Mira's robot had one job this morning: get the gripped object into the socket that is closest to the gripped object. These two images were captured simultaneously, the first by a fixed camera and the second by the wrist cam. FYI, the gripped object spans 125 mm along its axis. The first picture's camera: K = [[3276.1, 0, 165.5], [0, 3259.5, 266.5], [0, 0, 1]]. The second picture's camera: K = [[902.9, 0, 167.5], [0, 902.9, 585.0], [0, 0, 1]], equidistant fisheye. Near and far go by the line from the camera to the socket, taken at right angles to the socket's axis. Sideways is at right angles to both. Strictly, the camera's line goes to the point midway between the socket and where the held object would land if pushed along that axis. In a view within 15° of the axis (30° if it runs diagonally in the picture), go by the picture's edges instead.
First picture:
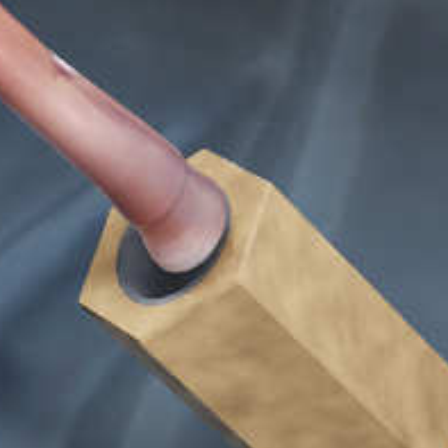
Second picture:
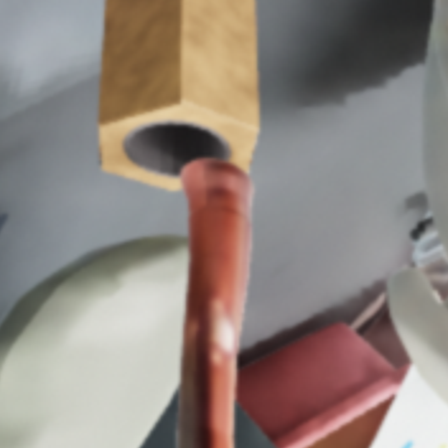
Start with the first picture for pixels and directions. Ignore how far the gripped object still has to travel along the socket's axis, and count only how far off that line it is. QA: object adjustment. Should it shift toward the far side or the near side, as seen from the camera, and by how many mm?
Far side, 5 mm
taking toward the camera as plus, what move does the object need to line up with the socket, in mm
-5 mm
